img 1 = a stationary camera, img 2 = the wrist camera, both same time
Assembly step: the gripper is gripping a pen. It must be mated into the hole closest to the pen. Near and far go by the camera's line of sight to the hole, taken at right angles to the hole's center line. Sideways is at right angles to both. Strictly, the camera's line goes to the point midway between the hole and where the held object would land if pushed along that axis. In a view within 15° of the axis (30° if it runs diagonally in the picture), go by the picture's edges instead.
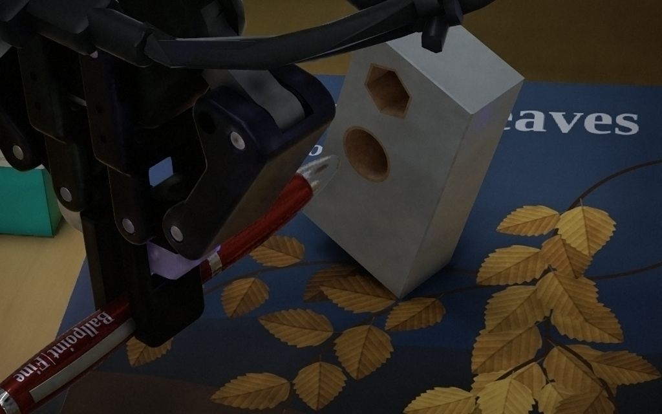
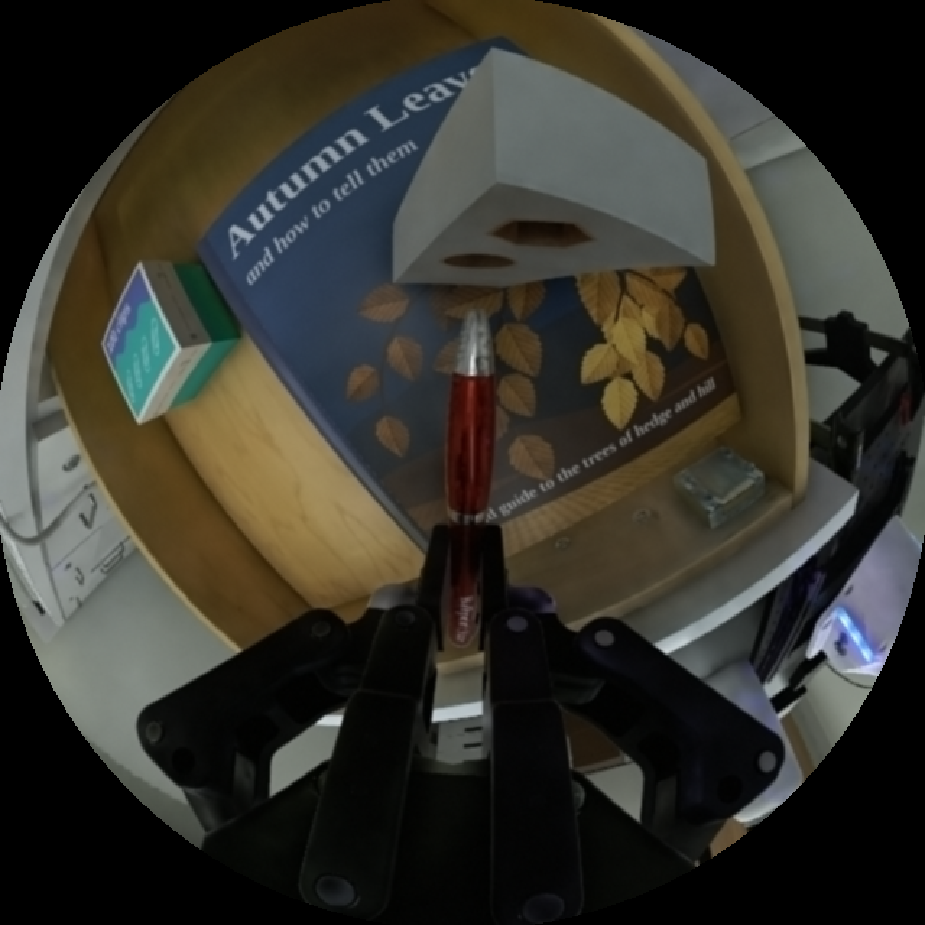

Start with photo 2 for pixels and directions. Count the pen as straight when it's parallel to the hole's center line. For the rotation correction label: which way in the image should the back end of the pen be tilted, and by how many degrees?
Right, 2°

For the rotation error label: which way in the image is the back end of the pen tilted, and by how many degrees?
Left, 2°

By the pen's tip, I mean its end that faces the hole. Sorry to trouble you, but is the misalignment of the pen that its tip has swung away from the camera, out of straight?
No

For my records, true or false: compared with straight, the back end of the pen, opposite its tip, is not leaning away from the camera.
False

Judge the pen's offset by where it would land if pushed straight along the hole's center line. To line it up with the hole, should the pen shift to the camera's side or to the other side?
the other side

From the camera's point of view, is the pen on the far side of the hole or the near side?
The near side

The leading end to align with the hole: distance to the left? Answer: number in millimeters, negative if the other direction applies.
0

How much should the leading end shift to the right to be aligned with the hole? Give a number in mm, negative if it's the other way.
0
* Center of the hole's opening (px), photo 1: [366, 154]
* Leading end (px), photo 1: [336, 159]
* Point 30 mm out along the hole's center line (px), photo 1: [297, 201]
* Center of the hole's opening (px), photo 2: [478, 261]
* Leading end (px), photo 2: [476, 309]
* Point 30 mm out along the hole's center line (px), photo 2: [477, 380]
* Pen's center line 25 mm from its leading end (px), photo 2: [472, 410]
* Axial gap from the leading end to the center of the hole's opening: 12 mm
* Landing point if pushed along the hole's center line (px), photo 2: [476, 257]
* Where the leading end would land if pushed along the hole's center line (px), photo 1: [364, 141]

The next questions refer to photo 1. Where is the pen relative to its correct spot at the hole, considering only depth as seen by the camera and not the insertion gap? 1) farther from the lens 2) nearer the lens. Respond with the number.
2

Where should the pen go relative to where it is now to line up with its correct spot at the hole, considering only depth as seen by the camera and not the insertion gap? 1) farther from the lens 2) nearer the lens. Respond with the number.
1
